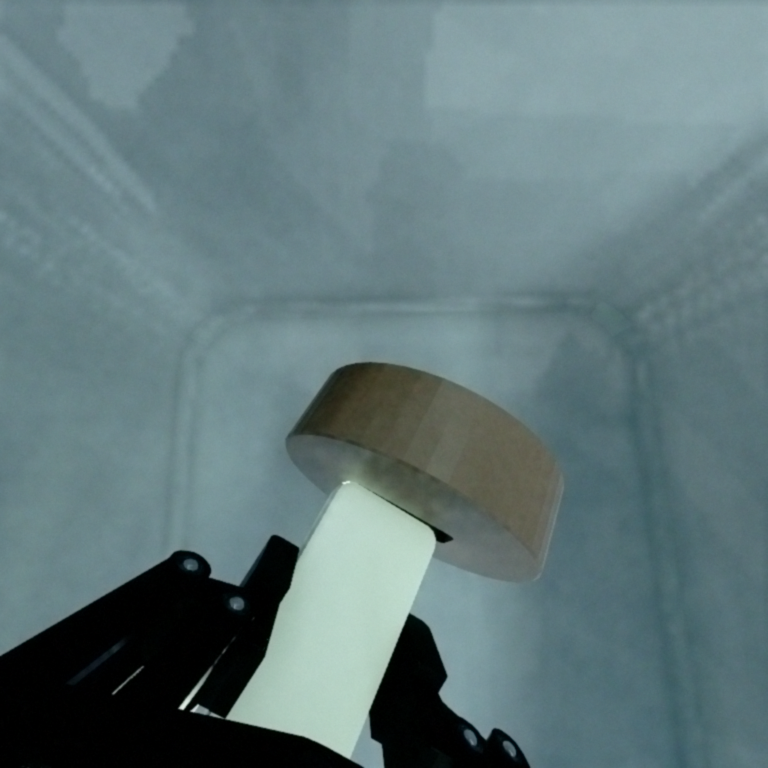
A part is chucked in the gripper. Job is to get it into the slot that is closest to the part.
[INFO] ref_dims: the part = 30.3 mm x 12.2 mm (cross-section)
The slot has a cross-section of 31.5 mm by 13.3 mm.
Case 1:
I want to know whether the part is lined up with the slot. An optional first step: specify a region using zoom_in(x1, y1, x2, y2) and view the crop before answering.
zoom_in(210, 368, 610, 768)
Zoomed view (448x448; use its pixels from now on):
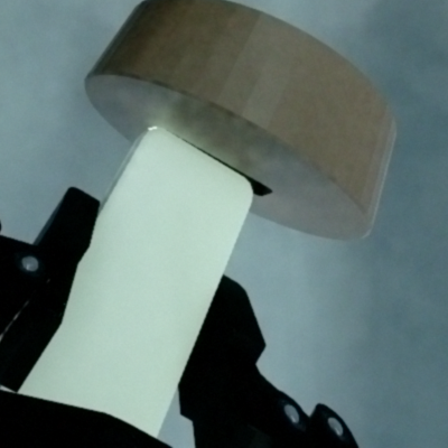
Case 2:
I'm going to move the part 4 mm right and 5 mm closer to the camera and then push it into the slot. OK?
No. That move goes the wrong way. Roll the part 8° counterclockwise, as seen from its back end. Shift the part 4 mm right and 5 mm farther from the camera. Then slide it straight in.
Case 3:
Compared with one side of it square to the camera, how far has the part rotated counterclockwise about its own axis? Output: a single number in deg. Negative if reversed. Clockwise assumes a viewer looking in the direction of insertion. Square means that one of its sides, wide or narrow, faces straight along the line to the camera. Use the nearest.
-12
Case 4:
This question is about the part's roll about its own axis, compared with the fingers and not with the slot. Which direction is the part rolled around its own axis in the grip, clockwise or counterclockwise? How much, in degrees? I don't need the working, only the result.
Counterclockwise, 3°
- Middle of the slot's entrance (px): x=211, y=163
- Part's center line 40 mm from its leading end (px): x=110, y=335
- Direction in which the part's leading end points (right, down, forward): [0.45, -0.76, 0.47]
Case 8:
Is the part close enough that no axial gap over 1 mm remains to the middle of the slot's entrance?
Yes
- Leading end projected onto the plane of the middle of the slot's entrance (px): x=201, y=151
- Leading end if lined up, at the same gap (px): x=210, y=166
